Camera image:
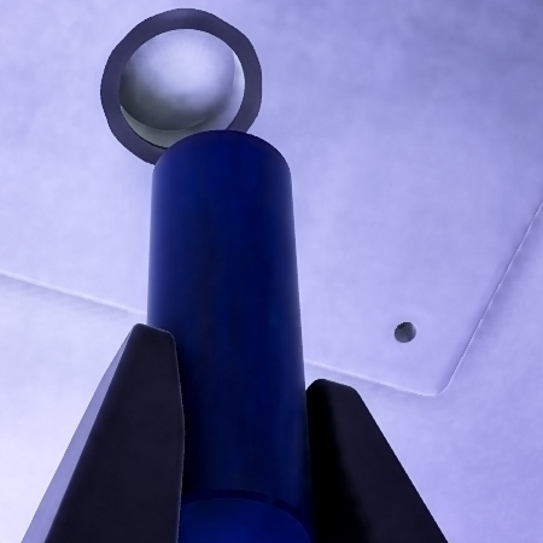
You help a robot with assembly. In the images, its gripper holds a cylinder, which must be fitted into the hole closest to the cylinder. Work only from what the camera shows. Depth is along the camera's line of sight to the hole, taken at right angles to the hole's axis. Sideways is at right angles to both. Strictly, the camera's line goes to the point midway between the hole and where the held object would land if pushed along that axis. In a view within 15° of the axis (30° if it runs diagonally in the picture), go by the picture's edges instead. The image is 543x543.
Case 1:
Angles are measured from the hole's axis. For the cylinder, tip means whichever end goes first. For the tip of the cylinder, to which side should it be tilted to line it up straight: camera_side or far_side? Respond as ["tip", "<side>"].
["tip", "far_side"]
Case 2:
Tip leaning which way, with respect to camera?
Toward the camera.
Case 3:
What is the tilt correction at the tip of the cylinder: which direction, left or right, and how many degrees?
Left, 16°
